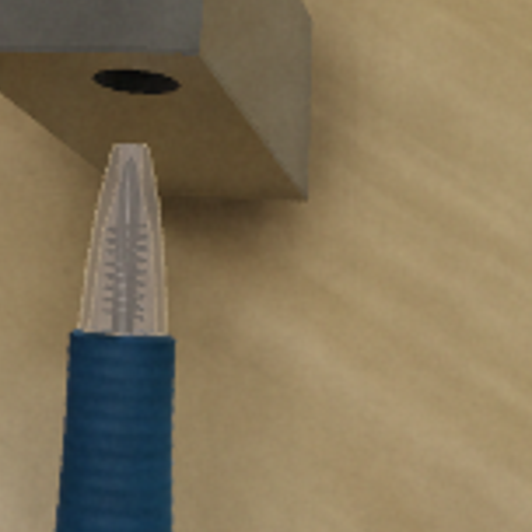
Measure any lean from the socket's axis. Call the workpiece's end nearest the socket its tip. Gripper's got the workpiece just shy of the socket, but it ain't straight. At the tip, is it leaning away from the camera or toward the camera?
Toward
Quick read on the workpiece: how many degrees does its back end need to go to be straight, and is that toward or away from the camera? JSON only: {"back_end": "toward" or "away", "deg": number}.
{"back_end": "toward", "deg": 9}
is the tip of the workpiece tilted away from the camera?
no
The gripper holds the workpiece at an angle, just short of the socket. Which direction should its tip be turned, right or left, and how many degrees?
Right, 3 degrees
